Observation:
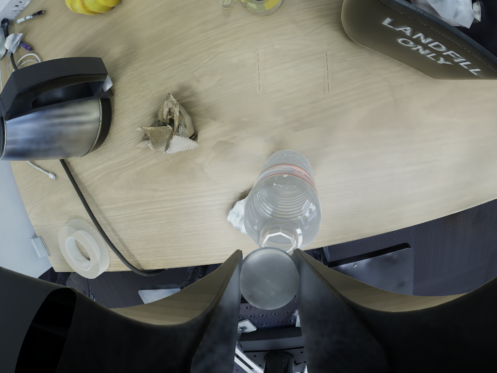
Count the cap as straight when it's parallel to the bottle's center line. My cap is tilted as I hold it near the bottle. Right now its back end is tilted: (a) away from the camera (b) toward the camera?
b
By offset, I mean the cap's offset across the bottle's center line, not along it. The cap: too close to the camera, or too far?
Too close
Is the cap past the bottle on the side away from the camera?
No
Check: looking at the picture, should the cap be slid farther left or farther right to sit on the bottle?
Farther right
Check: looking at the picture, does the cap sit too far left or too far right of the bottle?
Too far left
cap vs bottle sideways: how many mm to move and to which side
3.0 mm, right
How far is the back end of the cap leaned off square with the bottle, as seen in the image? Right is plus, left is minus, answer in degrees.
5.6°
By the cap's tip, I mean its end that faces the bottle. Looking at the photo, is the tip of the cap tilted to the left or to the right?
To the left.
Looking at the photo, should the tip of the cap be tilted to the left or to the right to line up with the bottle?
To the right.
